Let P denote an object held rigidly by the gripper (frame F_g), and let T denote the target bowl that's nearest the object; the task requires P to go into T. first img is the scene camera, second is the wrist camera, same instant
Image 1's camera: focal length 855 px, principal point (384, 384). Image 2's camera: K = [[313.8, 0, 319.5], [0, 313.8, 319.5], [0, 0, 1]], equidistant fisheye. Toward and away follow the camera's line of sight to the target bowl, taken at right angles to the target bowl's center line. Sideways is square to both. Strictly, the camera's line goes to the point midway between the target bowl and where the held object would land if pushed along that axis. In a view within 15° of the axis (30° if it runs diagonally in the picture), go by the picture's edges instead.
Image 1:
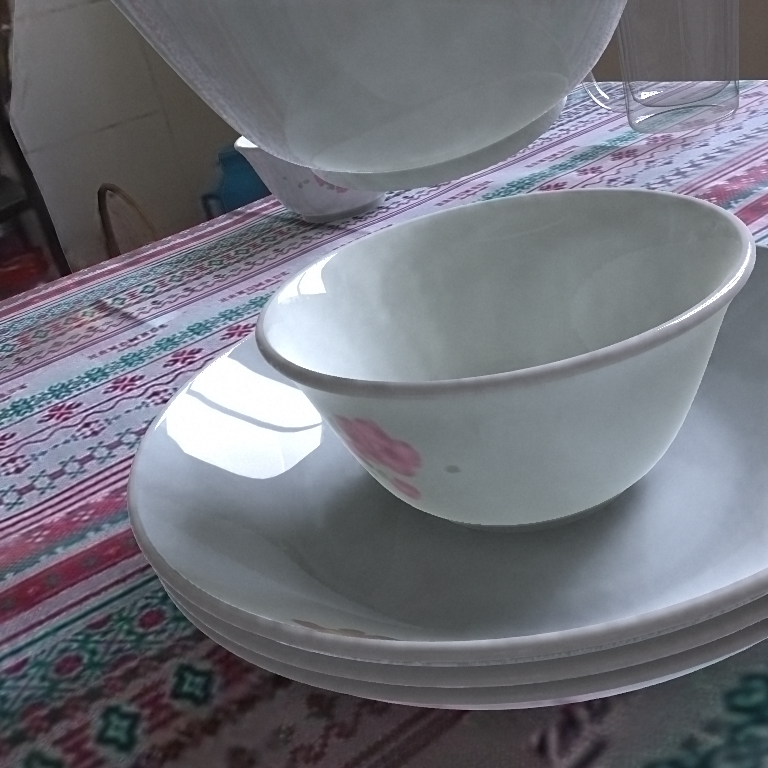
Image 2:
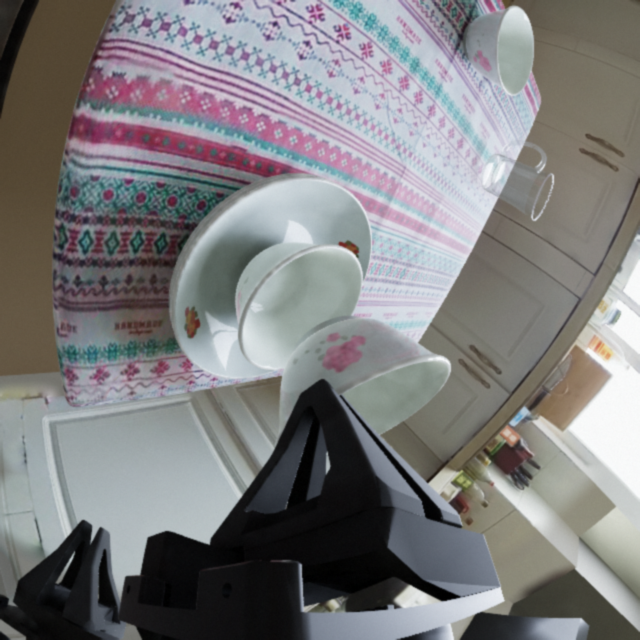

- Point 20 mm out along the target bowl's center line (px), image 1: (475, 181)
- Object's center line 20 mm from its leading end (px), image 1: (408, 18)
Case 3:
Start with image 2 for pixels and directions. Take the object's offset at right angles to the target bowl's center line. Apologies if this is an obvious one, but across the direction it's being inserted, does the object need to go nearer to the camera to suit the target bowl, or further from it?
further
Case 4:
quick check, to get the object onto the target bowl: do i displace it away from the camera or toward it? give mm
away from the camera, 6.4 mm
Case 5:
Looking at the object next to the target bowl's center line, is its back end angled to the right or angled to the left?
Left
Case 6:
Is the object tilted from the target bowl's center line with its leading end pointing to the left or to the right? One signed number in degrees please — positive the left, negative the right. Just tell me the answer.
-15
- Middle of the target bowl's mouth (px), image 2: (307, 313)
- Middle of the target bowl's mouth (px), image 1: (492, 268)
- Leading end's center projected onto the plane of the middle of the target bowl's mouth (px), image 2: (300, 313)
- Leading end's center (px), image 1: (432, 116)
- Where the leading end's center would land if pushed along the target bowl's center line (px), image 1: (465, 280)
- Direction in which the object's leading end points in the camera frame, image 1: [0.26, 0.71, 0.66]
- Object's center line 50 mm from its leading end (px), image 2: (365, 412)
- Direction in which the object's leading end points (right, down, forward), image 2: [-0.37, -0.72, 0.58]
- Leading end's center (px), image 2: (331, 344)
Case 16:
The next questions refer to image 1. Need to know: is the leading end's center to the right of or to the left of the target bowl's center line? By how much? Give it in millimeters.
Left, 6.2 mm
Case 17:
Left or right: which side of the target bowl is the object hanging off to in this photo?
left
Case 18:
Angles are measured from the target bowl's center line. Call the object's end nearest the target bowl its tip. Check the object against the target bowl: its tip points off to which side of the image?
Right
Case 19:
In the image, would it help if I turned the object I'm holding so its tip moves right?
No
